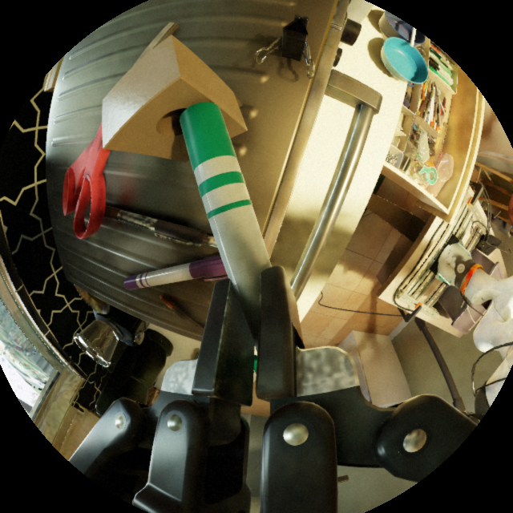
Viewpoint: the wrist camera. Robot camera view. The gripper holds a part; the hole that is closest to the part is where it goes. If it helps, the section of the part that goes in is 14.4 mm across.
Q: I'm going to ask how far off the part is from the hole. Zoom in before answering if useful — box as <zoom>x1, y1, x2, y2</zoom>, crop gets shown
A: <zoom>90, 70, 300, 280</zoom>
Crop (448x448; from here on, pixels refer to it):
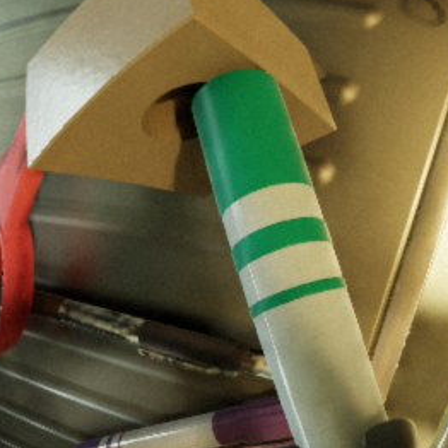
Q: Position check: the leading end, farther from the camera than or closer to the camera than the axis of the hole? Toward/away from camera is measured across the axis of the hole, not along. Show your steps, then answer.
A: Leading end at (234, 95), hole at (191, 113)
Gap along the axis ≈ 0.3 mm
Pushed straight in, it lands at (234, 94)
Its miss has a component of 6.6 px closer to the camera
Scale that way ≈ 3.17 px/mm
Offset = 6.6 / 3.17 = 2.1 mm
So: closer
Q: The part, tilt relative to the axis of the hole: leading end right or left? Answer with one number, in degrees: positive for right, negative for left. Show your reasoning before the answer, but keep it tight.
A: Leading end at (234, 95)
50 mm back along its center line: (325, 383)
If it were straight, that would be at (321, 384)
The difference has a component of 4.4 px right
At about 6.77 px/mm, that's 4.4 / 6.77 = 0.6 mm
Its back end leans asin(0.6 / 50) = 1° that way, so its leading end points left
So: -1
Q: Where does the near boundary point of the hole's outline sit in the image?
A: (181, 85)
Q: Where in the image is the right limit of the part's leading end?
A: (277, 84)
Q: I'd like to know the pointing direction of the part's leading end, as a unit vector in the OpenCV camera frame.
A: [-0.31, -0.94, -0.16]
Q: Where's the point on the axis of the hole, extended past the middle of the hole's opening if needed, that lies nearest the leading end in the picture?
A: (191, 115)
